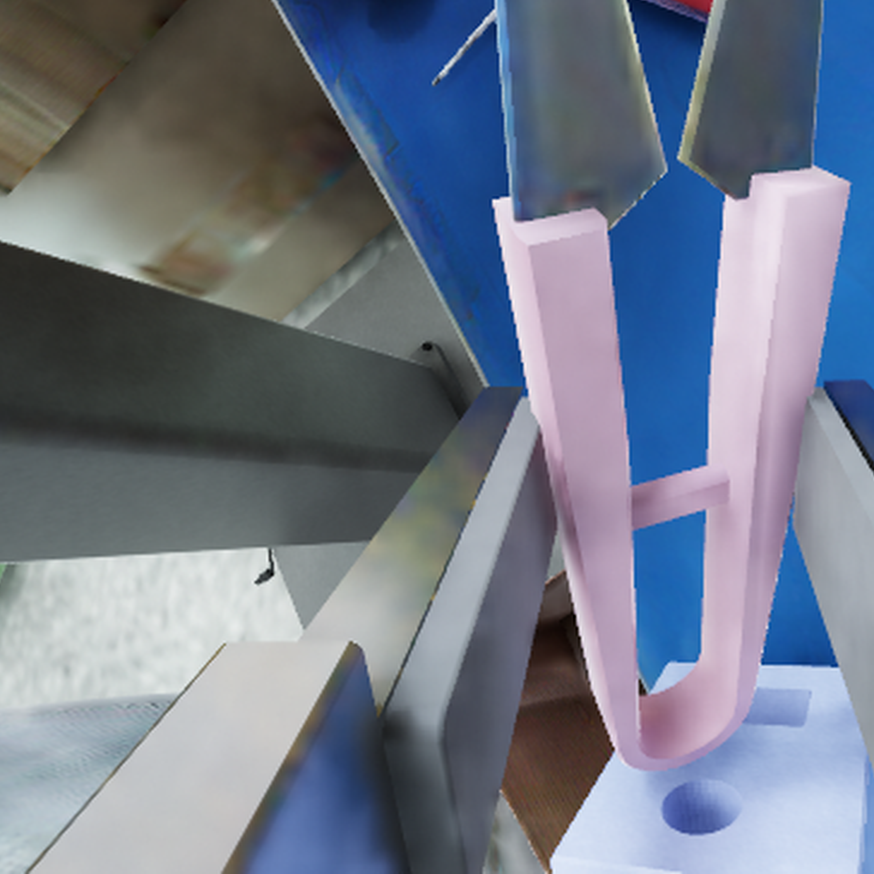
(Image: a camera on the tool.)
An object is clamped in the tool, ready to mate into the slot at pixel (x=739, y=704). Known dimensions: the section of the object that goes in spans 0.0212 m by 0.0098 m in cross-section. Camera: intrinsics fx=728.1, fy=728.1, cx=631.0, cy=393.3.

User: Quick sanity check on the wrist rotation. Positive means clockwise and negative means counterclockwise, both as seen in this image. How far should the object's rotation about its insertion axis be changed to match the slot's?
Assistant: 38.5°
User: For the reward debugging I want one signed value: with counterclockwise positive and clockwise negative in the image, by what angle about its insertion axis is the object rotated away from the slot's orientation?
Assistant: 38.5°
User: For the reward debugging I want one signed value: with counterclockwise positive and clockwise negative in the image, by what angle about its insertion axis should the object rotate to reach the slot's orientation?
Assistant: -38.5°
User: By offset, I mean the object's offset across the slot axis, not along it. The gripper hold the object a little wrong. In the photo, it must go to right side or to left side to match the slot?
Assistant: Right side
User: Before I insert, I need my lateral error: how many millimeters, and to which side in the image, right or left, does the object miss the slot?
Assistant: 10.6 mm, left
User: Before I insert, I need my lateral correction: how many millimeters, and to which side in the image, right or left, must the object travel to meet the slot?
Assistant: 10.6 mm, right
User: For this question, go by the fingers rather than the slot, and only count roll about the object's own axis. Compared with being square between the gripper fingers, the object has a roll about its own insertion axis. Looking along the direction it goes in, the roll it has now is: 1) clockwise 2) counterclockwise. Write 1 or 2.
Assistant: 2
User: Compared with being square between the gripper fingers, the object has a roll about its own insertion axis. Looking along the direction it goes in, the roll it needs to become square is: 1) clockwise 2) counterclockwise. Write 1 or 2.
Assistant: 1
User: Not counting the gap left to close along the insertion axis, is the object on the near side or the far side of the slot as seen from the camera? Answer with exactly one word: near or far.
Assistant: near
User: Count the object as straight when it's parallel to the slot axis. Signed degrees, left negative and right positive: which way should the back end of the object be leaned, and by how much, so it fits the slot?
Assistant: -6.4°
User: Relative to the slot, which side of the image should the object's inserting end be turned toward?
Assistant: Right
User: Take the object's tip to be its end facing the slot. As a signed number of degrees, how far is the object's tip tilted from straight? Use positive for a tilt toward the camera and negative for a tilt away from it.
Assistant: -27.8°
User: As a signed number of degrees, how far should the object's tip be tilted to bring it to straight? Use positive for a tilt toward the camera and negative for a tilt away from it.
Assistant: +27.8°
